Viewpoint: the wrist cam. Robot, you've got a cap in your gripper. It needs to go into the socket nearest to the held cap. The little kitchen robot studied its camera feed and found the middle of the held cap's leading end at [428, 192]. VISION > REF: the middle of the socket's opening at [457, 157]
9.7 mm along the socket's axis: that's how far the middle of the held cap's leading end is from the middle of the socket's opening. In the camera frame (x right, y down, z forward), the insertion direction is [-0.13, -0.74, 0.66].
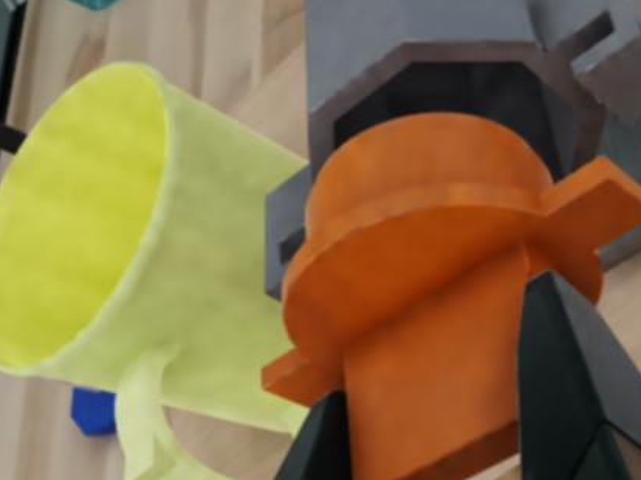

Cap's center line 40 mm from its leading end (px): [463, 420]
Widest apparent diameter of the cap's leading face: 234 px
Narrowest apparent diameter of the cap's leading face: 152 px
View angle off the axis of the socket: 45 deg
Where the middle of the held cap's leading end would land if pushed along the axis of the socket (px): [422, 149]
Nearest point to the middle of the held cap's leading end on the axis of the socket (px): [464, 199]

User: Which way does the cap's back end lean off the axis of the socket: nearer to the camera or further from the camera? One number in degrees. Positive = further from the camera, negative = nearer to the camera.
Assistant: 3

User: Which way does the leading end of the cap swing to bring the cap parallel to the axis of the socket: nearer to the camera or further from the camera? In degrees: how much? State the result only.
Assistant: Further, 3 deg

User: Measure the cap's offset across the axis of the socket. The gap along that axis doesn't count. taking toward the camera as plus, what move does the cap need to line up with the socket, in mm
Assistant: -2.8 mm

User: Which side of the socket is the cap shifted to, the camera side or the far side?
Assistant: The camera side, 2.8 mm.
